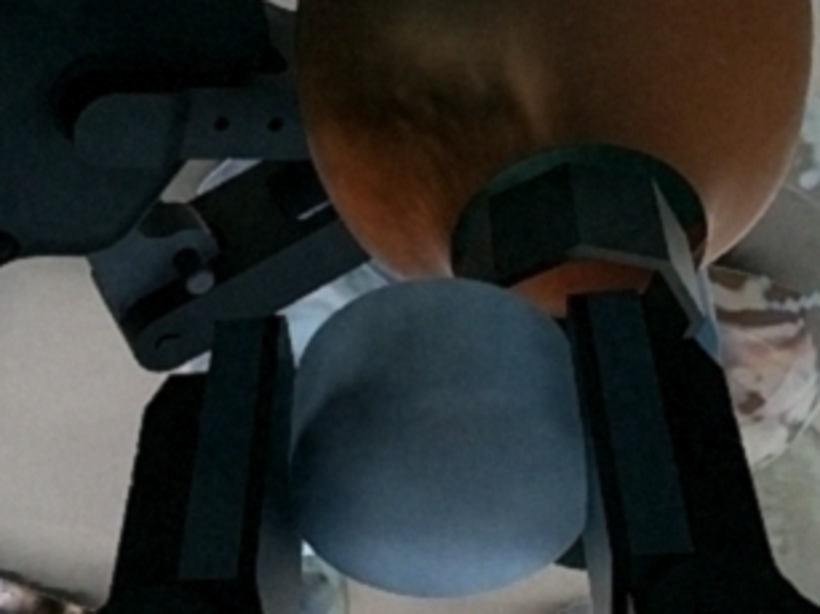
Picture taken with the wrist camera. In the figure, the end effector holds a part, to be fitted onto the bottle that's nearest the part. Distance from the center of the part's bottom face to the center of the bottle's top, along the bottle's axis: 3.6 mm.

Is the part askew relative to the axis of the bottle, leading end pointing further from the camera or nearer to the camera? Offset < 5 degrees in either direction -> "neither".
neither
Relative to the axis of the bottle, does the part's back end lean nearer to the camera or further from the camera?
Nearer
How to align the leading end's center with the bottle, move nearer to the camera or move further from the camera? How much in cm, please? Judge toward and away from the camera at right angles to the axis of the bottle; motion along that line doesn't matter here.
Nearer, 0.1 cm
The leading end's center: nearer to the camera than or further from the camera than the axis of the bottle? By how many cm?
Further, 0.1 cm
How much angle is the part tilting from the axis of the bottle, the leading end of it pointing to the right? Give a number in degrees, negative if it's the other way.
0.6
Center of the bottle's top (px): (586, 334)
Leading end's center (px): (436, 384)
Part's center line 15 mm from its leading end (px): (440, 488)
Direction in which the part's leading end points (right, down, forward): [0.03, -0.69, 0.72]
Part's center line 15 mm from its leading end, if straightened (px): (443, 493)
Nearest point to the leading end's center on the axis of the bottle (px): (590, 358)
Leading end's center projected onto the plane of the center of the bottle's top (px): (434, 360)
